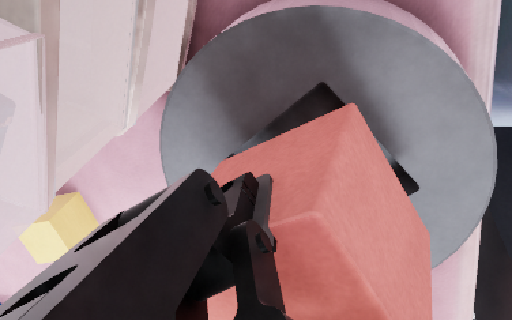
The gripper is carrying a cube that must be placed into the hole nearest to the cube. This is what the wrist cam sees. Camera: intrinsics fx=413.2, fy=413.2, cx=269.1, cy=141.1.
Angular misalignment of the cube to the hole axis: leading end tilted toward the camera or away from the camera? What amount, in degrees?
1.2° toward
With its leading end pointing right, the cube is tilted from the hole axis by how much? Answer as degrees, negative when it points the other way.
6.0
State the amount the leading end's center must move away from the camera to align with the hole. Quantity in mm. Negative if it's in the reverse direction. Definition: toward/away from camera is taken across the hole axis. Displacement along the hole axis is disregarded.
10
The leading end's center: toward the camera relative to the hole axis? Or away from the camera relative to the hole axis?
Toward
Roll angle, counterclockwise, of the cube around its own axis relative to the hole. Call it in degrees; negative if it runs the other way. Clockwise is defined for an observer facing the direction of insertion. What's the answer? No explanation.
-11.2
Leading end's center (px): (320, 197)
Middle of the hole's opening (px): (314, 176)
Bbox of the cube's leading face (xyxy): [218, 99, 431, 269]
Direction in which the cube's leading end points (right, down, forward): [0.30, -0.47, 0.83]
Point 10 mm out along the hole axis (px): (312, 187)
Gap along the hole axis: 30 mm
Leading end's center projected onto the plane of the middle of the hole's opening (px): (325, 162)
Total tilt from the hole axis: 6.1°
